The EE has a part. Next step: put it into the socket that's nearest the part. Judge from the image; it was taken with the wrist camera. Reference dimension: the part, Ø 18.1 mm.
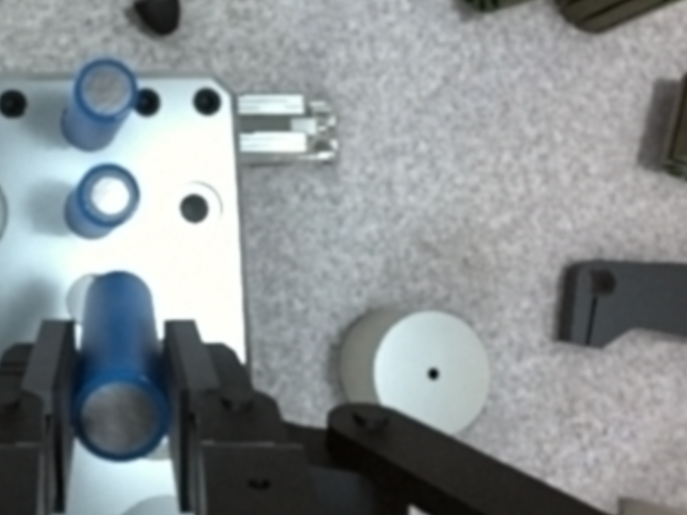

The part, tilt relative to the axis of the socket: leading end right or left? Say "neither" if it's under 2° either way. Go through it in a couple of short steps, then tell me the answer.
Leading end at (119, 301)
50 mm back along its center line: (119, 385)
If it were straight, that would be at (154, 305)
The difference has a component of 32.7 px left
At about 5.08 px/mm, that's 32.7 / 5.08 = 6.4 mm
Its rear end leans asin(6.4 / 50) = 7° that way, so its leading end points right
Answer: Right

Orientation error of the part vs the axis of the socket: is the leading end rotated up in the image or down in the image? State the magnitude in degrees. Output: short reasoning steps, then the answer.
Leading end at (119, 301)
50 mm back along its center line: (119, 385)
If it were straight, that would be at (154, 305)
The difference has a component of 81.1 px down in the image
At about 5.19 px/mm, that's 81.1 / 5.19 = 15.6 mm
Its rear end leans asin(15.6 / 50) = 18° that way, so its leading end points up in the image
Answer: Up, 18°
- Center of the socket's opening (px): (96, 301)
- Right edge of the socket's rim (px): (124, 301)
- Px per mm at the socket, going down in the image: 3.0

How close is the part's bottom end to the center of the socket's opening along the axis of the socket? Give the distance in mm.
Unclear from nearly end-on: about 51 to 78 mm. A side view would help.
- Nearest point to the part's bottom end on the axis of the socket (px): (120, 304)
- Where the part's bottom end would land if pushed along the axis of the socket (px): (95, 298)
